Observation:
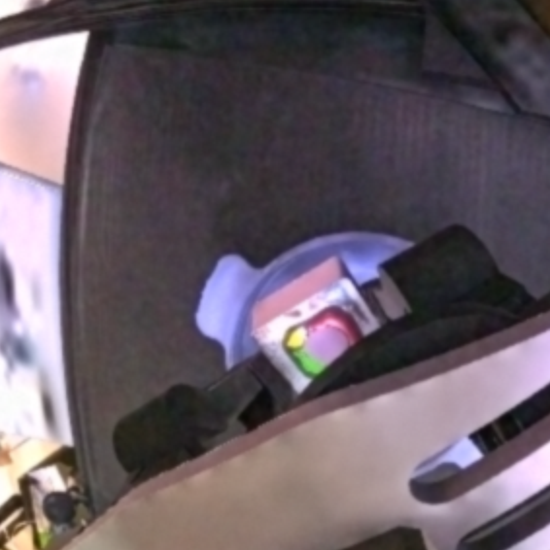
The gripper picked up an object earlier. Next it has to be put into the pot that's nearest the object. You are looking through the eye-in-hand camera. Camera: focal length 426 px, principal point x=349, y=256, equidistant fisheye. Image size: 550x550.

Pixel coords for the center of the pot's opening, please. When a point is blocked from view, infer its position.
x=358, y=373
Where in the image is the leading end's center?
x=319, y=316
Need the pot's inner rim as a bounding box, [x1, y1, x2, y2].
[235, 241, 488, 481]
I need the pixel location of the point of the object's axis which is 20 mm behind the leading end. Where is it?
x=325, y=342
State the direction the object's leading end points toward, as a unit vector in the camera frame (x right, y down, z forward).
[-0.16, -0.34, 0.93]
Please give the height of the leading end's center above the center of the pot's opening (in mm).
11 mm
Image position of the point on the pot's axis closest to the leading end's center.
x=357, y=383
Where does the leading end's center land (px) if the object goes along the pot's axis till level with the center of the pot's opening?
x=323, y=309
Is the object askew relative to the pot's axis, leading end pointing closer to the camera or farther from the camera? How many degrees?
closer, 10°
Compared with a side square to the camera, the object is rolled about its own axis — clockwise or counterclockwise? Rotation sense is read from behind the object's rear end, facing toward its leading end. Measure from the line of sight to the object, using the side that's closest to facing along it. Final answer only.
counterclockwise
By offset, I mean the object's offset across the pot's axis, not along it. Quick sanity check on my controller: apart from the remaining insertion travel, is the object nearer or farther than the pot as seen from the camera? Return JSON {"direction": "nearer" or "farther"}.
{"direction": "nearer"}
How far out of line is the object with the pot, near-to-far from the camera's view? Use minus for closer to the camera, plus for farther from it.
-22 mm
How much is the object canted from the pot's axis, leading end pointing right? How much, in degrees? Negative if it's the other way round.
-18
